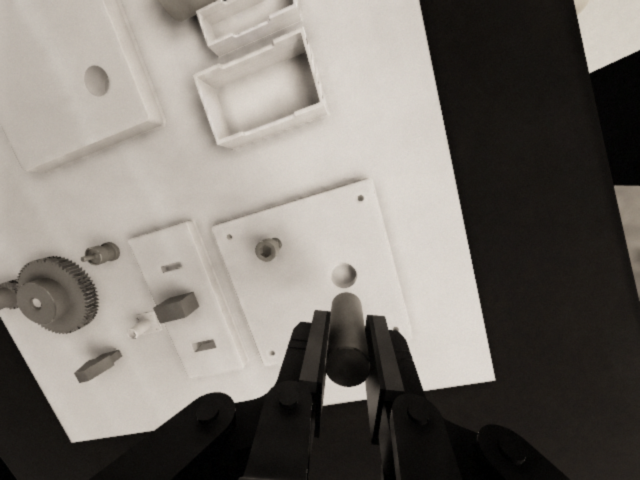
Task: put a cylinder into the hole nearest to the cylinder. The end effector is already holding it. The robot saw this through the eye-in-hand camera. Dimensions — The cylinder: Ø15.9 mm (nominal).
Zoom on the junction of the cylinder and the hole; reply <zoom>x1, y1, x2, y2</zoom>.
<zoom>230, 240, 420, 430</zoom>
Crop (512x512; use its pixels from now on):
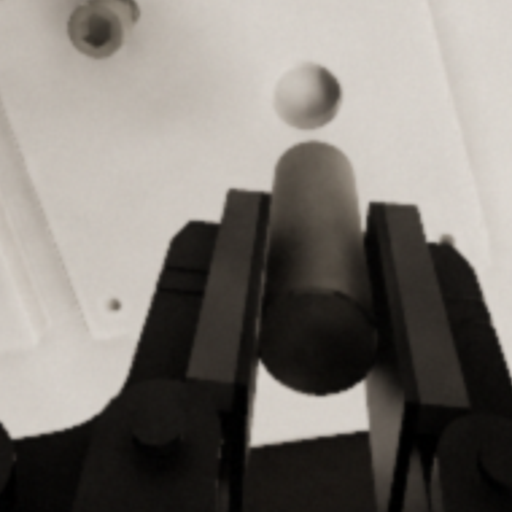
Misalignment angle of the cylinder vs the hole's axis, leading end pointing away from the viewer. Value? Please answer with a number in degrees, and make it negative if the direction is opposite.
2
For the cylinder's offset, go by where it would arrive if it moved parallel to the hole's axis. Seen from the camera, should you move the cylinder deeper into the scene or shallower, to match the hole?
Shallower
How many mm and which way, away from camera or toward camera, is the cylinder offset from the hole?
4.3 mm away from the camera.
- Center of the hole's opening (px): (305, 96)
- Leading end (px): (314, 177)
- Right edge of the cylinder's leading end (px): (354, 181)
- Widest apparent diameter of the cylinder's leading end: 81 px
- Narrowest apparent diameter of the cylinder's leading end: 74 px
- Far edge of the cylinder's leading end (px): (310, 214)
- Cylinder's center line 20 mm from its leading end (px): (314, 229)
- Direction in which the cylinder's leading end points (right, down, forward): [0.09, -0.19, 0.98]
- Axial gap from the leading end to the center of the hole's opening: 33.3 mm
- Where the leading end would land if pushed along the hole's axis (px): (318, 114)
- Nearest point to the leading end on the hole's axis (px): (298, 155)
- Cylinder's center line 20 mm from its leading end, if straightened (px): (310, 232)
